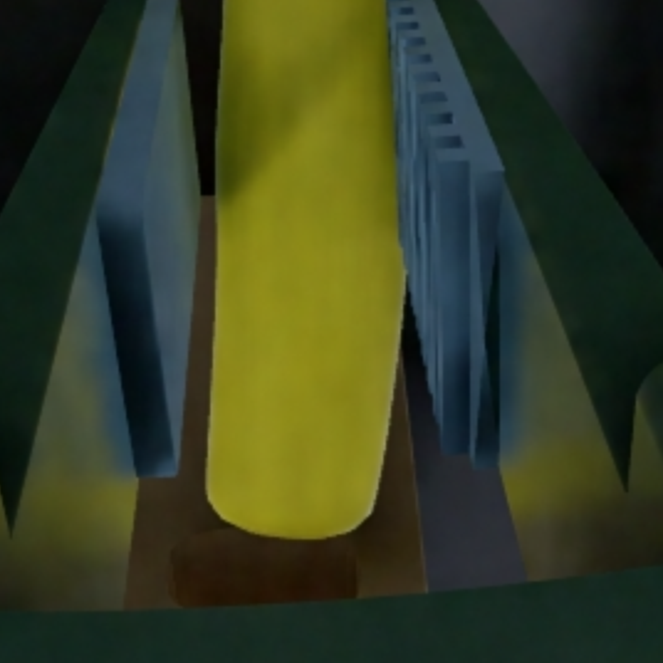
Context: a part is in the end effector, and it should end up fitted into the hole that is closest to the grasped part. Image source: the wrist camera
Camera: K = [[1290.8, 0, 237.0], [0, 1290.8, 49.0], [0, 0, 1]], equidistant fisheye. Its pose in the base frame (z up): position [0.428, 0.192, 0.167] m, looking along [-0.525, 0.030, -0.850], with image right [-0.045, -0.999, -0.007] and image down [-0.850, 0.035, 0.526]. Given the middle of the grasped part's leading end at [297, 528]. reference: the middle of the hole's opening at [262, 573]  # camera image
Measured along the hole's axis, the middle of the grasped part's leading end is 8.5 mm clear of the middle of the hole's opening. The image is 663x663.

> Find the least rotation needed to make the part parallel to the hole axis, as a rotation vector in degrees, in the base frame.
[0, -12, 2]

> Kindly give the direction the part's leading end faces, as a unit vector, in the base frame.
[-0.98, 0.03, 0.20]

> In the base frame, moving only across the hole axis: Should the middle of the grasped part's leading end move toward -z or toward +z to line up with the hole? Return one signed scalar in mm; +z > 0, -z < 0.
0.5

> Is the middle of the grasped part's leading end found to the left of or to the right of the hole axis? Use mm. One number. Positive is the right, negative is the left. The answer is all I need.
4.4

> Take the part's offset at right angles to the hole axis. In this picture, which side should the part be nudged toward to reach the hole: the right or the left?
It should be nudged toward the left.

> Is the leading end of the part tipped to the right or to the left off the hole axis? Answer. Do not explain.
left

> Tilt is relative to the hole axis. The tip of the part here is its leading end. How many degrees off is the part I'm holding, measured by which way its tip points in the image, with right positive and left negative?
-2°

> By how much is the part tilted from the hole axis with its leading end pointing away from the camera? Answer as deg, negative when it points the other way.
-12
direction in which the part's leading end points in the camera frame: [0.01, 0.94, 0.34]
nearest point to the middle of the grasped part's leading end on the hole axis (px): [260, 532]
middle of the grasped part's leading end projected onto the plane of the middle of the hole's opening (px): [298, 569]
